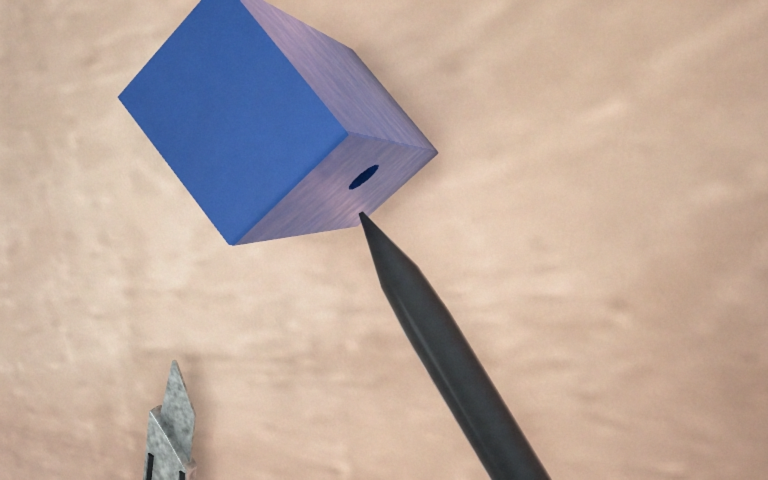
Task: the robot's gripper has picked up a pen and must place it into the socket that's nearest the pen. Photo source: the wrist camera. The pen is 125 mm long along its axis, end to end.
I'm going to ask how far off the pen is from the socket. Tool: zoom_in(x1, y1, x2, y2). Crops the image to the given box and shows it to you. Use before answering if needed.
zoom_in(230, 120, 450, 340)
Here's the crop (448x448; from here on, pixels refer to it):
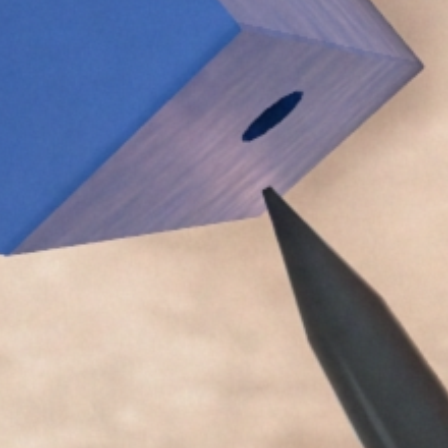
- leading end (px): (266, 189)
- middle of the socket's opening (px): (272, 116)
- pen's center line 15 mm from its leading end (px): (350, 329)
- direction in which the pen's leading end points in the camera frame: [-0.51, -0.85, 0.16]
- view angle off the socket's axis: 76°
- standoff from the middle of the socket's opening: 0.0059 m
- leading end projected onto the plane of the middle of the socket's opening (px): (227, 140)

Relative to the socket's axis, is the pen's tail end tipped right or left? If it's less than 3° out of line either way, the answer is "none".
left

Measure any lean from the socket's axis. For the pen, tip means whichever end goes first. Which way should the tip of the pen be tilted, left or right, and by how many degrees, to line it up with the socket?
Left, 7 degrees

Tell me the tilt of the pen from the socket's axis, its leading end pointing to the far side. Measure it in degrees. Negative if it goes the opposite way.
1

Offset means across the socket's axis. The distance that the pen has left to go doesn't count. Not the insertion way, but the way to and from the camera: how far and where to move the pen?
3.8 mm farther from the camera
